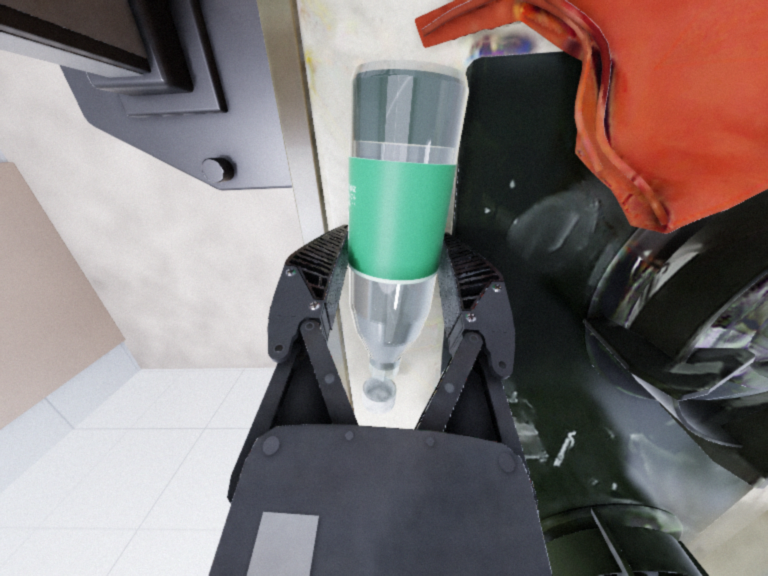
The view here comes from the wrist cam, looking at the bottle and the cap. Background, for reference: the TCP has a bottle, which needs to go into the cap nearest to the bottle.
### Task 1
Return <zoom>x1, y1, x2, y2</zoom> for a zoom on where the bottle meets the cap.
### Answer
<zoom>310, 300, 440, 430</zoom>
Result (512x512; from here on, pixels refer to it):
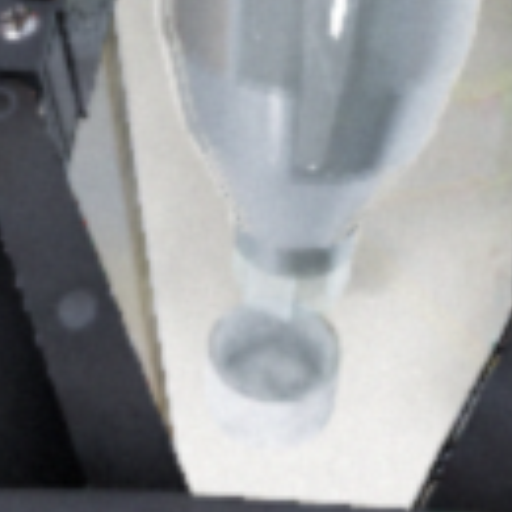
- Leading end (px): (290, 276)
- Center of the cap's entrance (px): (274, 345)
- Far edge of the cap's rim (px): (279, 300)
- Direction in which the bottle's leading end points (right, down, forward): [-0.07, 0.88, 0.47]
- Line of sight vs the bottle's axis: 45°
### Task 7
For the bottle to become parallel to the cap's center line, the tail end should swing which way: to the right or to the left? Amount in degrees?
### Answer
0°
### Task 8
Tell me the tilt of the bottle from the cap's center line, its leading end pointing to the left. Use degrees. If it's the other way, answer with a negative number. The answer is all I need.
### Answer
0
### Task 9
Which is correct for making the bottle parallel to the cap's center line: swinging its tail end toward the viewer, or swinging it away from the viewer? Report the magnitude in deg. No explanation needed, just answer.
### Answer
0°
